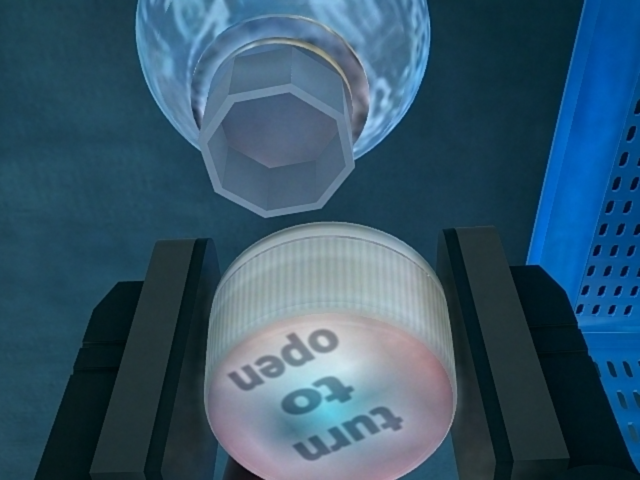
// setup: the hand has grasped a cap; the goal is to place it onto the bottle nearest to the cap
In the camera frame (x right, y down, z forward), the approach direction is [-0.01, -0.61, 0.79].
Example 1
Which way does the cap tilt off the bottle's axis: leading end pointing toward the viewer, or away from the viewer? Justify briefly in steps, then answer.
Leading end at x=329, y=321
10 mm back along its center line: x=330, y=372
If it were straight, that would be at x=331, y=378
The difference has a component of 5.5 px toward the viewer
At about 5.63 px/mm, that's 5.5 / 5.63 = 1.0 mm
Its rear end leans asin(1.0 / 10) = 6° that way, so its leading end points away from the viewer
Answer: away
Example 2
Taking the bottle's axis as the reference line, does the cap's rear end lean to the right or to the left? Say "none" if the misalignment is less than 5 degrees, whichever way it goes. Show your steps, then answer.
Leading end at x=329, y=321
10 mm back along its center line: x=330, y=372
If it were straight, that would be at x=331, y=378
The difference has a component of 1.7 px to the left
At about 8.23 px/mm, that's 1.7 / 8.23 = 0.2 mm
Its rear end leans asin(0.2 / 10) = 1° that way, so its leading end points to the right
Answer: none
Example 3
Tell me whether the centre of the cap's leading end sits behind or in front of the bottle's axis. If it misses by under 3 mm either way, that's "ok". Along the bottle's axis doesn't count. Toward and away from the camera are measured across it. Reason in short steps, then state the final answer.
Leading end at x=329, y=321, bottle at x=277, y=154
Gap along the axis ≈ 33.4 mm
Pushed straight on, it lands at x=325, y=181
Its miss has a component of 26.2 px away from the viewer
Scale that way ≈ 5.16 px/mm
Offset = 26.2 / 5.16 = 5.1 mm
Answer: behind
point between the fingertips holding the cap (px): x=329, y=316
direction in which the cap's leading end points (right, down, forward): [0.01, -0.53, 0.85]
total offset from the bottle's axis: 9.4 mm
